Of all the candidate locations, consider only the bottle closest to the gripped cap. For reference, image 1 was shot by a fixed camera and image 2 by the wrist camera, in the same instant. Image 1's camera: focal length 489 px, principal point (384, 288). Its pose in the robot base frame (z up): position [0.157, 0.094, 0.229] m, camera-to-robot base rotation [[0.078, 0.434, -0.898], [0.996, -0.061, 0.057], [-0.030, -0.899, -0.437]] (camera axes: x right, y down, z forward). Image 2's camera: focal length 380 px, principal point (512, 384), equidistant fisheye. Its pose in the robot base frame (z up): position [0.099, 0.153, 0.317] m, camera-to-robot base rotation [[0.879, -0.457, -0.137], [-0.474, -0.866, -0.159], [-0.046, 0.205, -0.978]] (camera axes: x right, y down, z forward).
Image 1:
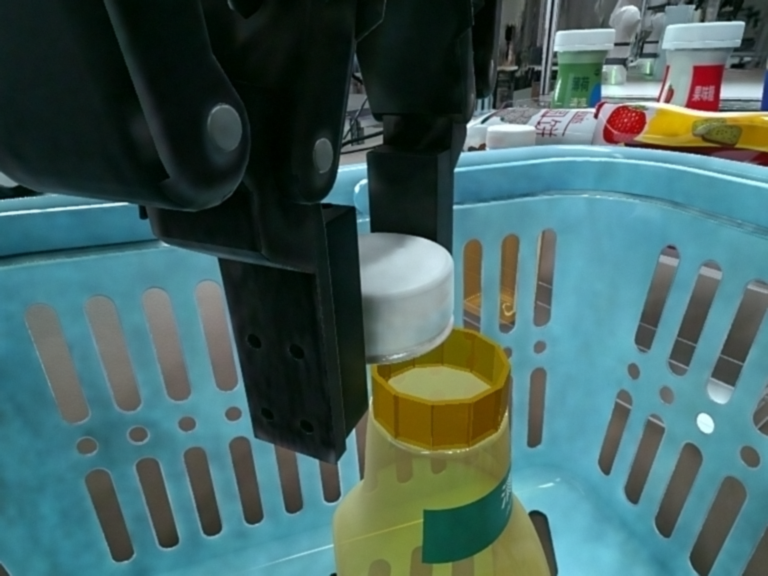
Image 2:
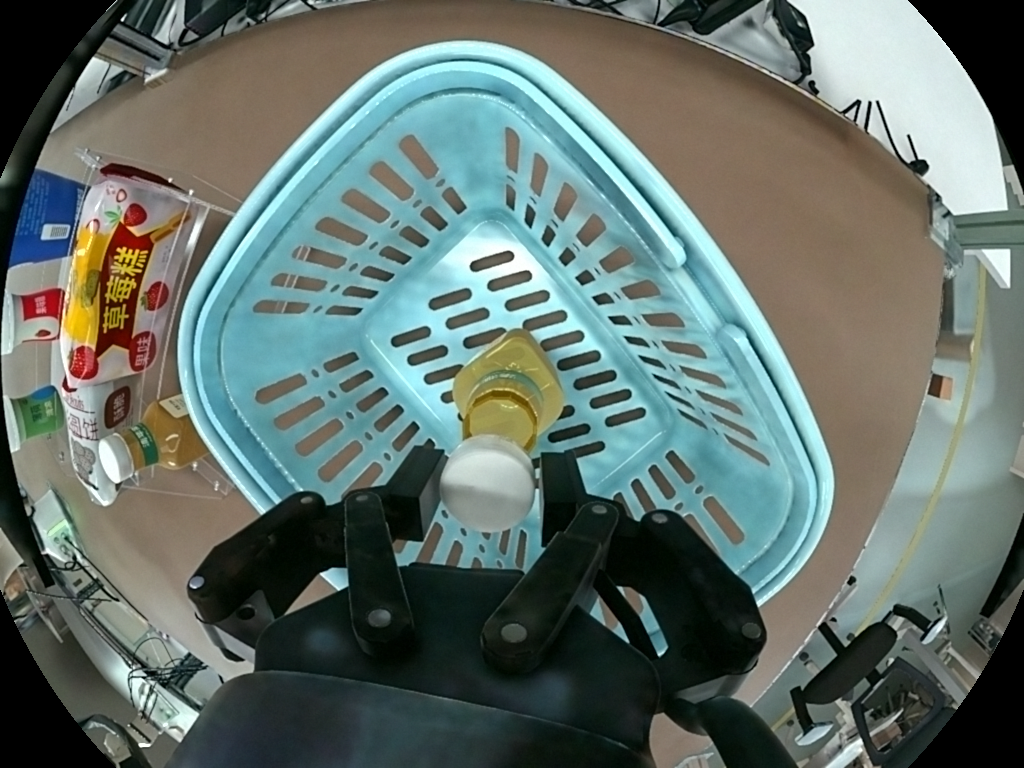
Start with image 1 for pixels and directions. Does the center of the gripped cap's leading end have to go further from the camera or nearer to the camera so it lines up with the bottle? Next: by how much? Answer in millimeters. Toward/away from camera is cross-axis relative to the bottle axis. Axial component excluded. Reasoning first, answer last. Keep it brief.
Image 1: leading end at (375, 320), bottle at (438, 359)
Image 2: leading end at (490, 475), bottle at (499, 433)
Let g be the gap along the axis, d the offset away from image 1's camera, and s the offset to the right in image 1
s ≈ -15.4 mm
In image 1 it looks 9.0 mm out along the axis: 0.83 g + 0.56 d + 0.04 s = 9.0
In image 2 it looks 0.7 mm across the axis (right is positive): -0.82 d - 0.57 s = 0.7
Solving: g = 4.9 mm, d = 9.9 mm
So: 9.9 mm nearer
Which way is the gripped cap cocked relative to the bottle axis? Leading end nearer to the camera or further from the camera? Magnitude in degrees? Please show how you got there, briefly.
Leading end at (375, 320)
10 mm back along its center line: (373, 285)
If it were straight, that would be at (373, 285)
The difference has a component of 0.0 px nearer to the camera
At about 1.8 px/mm, that's 0.0 / 1.8 = 0.0 mm
Its back end leans asin(0.0 / 10) = 0° that way
So: 0°
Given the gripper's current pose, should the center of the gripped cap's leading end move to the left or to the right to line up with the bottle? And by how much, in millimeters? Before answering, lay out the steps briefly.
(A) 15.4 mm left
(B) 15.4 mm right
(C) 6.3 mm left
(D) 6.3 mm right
Leading end at (375, 320), bottle at (438, 359)
Gap along the axis ≈ 5.0 mm
Pushed straight on, it lands at (376, 337)
Its miss has a component of 62.5 px to the left
Scale that way ≈ 4.07 px/mm
Offset = 62.5 / 4.07 = 15.4 mm
So: B
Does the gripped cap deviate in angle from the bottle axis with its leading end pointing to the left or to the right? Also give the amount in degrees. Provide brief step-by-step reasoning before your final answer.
Leading end at (375, 320)
10 mm back along its center line: (373, 285)
If it were straight, that would be at (373, 285)
The difference has a component of 0.3 px to the left
At about 4.12 px/mm, that's 0.3 / 4.12 = 0.1 mm
Its back end leans asin(0.1 / 10) = 1° that way, so its leading end points to the right
So: 1° right
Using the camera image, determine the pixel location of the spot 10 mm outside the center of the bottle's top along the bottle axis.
(439, 323)
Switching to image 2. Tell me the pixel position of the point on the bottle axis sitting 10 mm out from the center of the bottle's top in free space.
(497, 441)
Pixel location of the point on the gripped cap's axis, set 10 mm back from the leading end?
(488, 486)
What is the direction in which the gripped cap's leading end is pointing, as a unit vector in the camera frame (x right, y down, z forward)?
[0.04, -0.21, 0.98]
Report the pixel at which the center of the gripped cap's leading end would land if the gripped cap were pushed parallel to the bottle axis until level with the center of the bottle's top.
(491, 470)
